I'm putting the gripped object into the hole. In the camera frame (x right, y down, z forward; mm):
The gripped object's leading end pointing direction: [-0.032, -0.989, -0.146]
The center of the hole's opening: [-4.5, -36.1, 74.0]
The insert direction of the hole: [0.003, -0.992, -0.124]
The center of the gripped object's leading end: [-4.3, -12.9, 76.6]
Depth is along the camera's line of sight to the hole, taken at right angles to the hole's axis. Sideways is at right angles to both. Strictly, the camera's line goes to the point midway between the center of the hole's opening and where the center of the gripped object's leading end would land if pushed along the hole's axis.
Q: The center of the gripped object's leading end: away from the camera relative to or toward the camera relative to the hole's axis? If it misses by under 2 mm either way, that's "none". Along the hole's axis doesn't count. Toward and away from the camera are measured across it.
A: none
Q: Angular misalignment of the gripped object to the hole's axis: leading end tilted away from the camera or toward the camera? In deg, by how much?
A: toward, 1 degree
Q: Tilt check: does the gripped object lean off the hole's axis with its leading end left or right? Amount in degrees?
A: left, 2 degrees
